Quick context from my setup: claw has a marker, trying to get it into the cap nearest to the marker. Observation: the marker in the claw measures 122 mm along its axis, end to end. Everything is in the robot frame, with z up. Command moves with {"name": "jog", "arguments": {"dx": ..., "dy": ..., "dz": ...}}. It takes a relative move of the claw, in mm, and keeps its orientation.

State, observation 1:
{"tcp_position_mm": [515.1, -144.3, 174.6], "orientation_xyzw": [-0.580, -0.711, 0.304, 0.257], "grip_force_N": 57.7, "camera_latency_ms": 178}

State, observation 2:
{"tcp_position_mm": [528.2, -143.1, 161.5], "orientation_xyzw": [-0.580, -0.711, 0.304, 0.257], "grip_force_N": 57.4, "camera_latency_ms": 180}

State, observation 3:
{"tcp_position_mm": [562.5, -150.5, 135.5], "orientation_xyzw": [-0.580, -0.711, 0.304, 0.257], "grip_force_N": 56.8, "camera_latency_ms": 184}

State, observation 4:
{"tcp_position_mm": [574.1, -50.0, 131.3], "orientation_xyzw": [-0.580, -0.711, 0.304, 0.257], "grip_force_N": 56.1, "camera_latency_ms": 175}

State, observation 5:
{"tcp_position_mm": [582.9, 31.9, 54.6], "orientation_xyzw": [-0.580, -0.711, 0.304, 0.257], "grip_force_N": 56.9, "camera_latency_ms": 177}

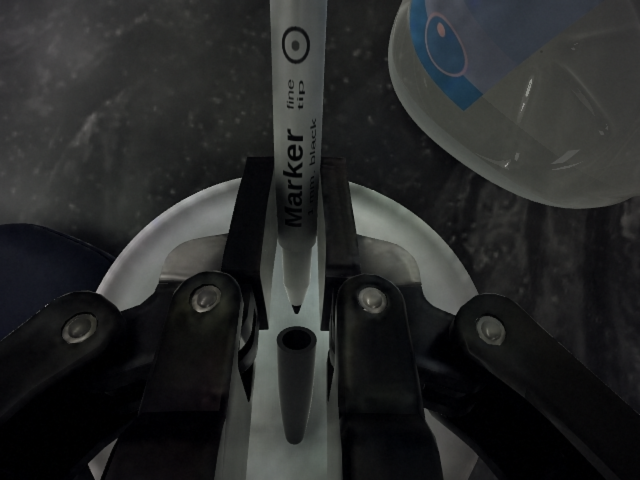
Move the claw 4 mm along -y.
{"name": "jog", "arguments": {"dx": 0.0, "dy": -4.0, "dz": 0.0}}
